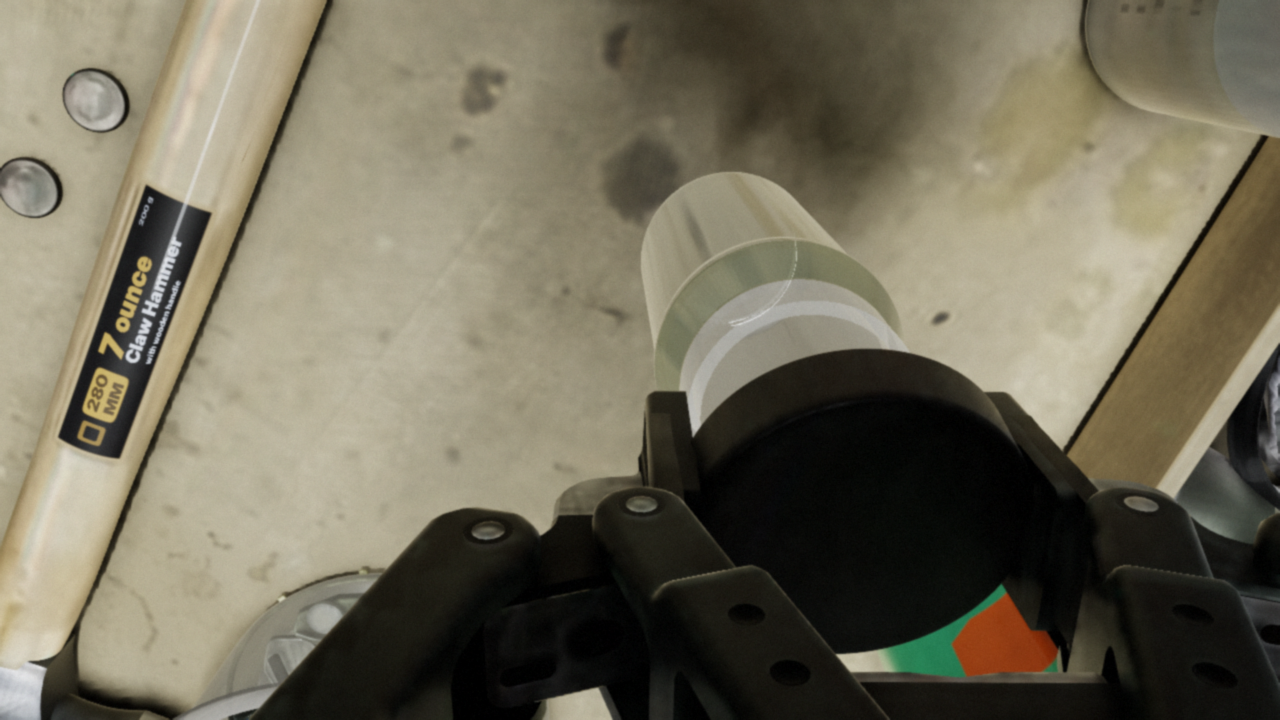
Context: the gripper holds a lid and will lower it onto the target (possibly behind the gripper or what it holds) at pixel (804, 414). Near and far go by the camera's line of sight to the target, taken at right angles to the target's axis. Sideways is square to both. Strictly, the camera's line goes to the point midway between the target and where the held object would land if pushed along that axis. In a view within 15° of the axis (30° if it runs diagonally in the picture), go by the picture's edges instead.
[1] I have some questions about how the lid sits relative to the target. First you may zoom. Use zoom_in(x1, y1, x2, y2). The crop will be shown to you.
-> zoom_in(430, 90, 1060, 720)
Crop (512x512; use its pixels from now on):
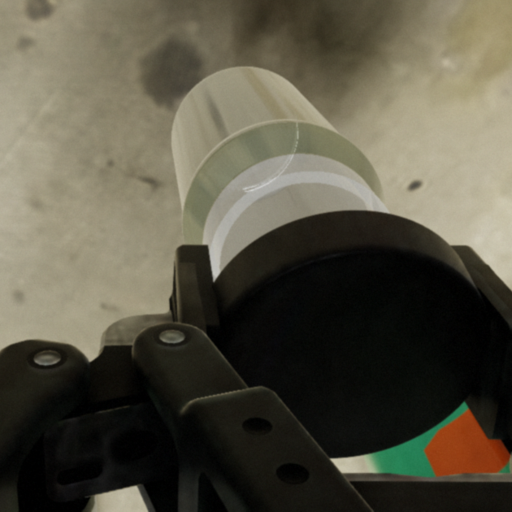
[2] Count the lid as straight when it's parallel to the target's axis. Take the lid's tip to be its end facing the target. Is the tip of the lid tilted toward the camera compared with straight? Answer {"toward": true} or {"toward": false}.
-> {"toward": true}
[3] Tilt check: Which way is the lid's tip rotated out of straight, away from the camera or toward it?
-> The tip is rotated 11° toward the camera.
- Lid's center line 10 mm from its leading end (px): (346, 360)
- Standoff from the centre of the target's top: 20.9 mm
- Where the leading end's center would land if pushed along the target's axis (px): (311, 274)
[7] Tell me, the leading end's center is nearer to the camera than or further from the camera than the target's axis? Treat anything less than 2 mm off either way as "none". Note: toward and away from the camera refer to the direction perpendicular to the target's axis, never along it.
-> Further
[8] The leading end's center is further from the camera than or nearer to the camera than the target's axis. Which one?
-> Further
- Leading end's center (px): (334, 322)
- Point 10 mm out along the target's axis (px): (314, 284)
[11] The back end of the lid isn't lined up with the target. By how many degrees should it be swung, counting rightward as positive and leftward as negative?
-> +6°
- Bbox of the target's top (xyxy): [207, 170, 400, 348]
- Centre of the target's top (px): (304, 263)
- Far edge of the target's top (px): (342, 339)
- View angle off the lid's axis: 43°
